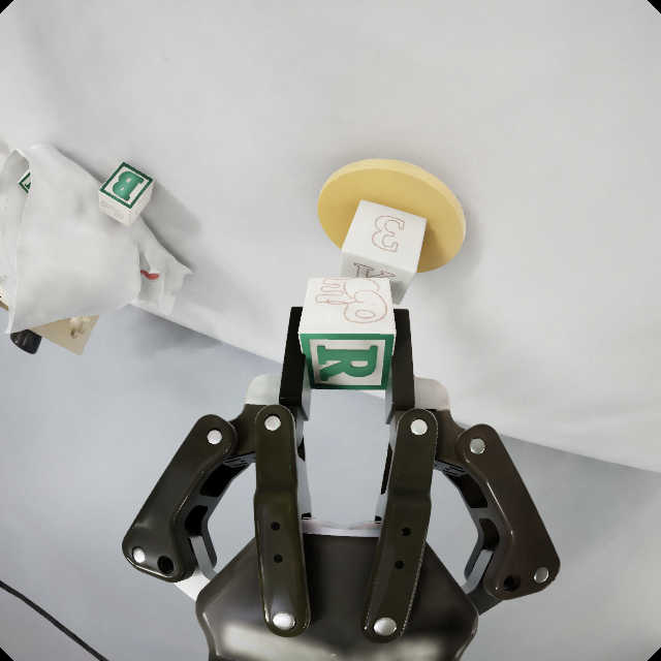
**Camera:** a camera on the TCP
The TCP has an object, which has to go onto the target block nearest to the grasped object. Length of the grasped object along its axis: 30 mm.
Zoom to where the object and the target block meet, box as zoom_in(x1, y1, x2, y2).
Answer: zoom_in(250, 220, 480, 450)
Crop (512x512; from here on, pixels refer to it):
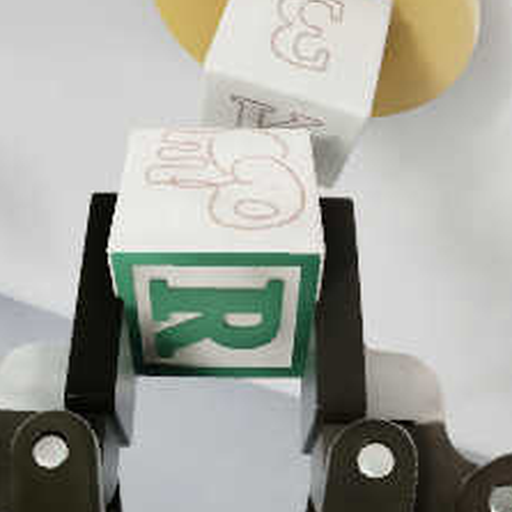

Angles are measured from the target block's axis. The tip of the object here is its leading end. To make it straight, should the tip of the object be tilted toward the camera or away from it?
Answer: The tip should be tilted 26° toward the camera.

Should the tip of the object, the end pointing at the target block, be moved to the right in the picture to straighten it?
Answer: Yes

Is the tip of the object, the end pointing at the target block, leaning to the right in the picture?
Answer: No

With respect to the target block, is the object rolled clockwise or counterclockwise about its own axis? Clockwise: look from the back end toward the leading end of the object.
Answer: counterclockwise

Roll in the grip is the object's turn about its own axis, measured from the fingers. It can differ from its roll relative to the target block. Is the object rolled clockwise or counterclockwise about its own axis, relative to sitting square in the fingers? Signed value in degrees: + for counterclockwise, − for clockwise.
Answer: 1

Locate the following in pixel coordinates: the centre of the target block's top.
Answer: (273, 134)

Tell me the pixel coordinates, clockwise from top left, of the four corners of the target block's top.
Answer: (201, 65), (371, 117), (332, 193), (193, 150)

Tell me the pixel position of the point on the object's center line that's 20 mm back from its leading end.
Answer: (218, 273)

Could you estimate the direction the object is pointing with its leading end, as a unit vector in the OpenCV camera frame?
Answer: [0.07, -0.69, 0.72]

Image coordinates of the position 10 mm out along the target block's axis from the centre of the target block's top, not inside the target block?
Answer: (260, 179)

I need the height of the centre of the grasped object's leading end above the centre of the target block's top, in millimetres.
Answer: 14.8

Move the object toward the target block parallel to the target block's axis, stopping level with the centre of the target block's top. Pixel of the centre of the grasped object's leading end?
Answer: (243, 128)

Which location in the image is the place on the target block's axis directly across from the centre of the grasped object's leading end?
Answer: (253, 201)

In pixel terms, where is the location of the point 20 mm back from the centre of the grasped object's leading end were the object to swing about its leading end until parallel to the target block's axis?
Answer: (187, 294)
